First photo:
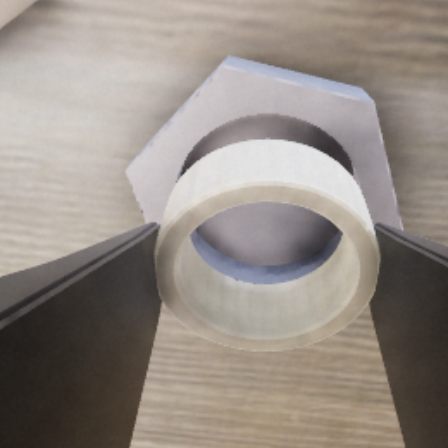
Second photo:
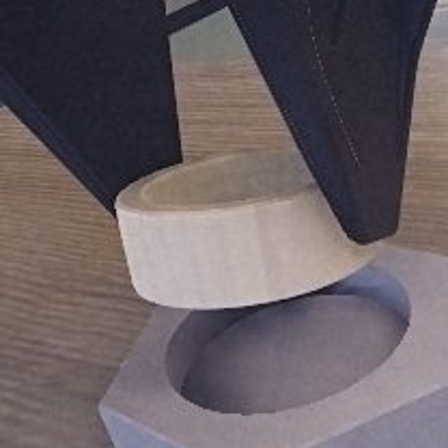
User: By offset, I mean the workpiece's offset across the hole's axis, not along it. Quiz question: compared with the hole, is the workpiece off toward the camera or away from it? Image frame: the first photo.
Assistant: Toward it
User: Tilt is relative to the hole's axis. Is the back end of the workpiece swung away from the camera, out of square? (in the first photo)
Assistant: Yes
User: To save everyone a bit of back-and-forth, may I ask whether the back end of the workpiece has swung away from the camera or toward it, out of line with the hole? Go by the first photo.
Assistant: Away
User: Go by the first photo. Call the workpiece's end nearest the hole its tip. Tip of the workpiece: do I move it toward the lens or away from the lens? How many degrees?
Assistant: Away from the lens, 11°
